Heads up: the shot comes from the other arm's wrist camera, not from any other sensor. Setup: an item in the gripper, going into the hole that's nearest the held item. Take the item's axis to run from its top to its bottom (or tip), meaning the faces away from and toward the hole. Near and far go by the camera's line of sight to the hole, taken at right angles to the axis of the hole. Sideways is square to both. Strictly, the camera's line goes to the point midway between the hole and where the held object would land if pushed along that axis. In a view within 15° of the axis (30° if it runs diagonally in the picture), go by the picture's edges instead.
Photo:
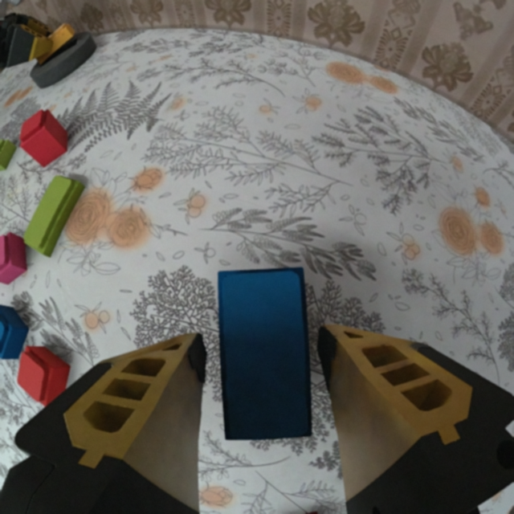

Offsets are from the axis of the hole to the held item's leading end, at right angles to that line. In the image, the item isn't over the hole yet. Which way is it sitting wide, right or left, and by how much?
Right, 3 mm
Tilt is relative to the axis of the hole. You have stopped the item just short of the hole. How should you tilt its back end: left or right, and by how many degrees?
Right, 9°
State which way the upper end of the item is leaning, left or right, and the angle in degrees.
Left, 9 degrees
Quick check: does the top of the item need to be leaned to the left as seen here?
No.
